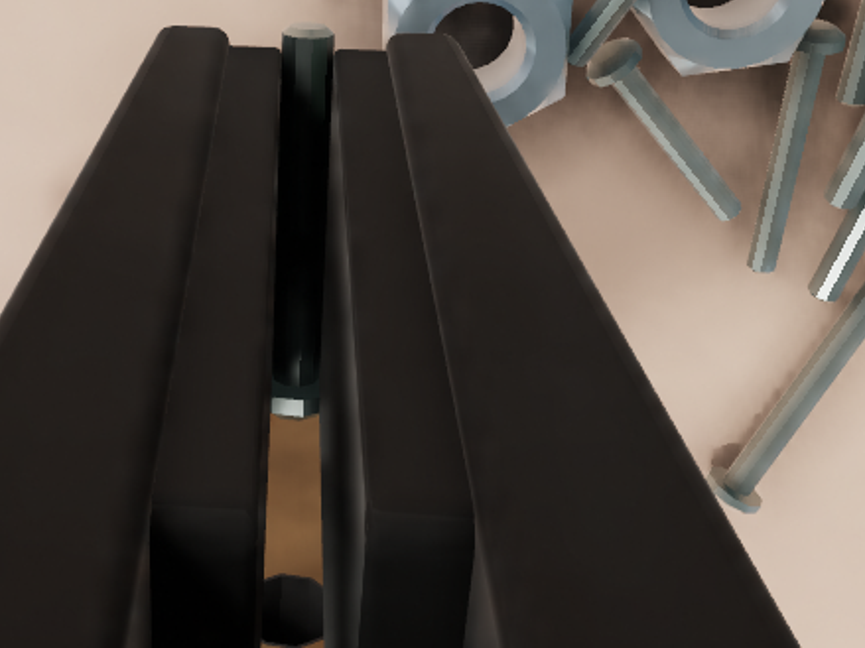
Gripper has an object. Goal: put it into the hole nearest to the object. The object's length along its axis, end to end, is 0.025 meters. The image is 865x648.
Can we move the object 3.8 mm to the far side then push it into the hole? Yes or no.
No. Tilt the object's rear end 5° to the near side, pivoting on its leading end. Then make that move, and slide it straight in.
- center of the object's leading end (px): (294,410)
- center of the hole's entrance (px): (288,609)
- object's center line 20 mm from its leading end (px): (305,107)
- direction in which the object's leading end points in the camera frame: [-0.03, 0.95, 0.32]
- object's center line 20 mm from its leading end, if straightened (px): (301,115)
